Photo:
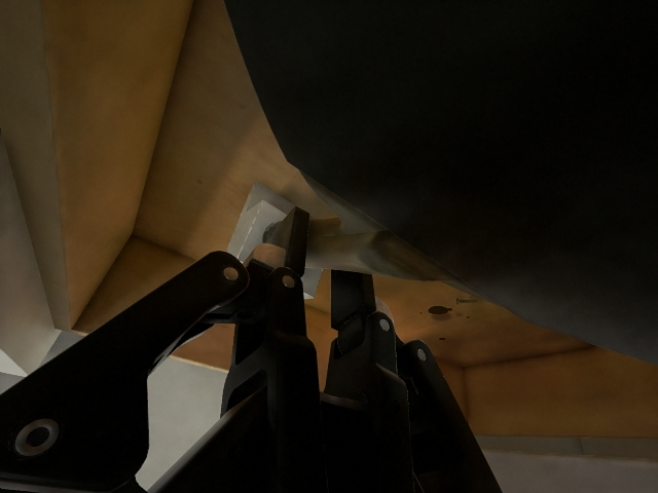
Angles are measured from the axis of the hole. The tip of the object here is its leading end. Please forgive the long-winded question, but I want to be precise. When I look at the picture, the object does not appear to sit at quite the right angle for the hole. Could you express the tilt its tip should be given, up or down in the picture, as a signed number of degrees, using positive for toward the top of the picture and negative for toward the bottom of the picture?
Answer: -7.9°
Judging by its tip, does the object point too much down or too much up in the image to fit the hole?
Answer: up
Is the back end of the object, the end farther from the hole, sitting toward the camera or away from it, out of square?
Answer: Toward the camera
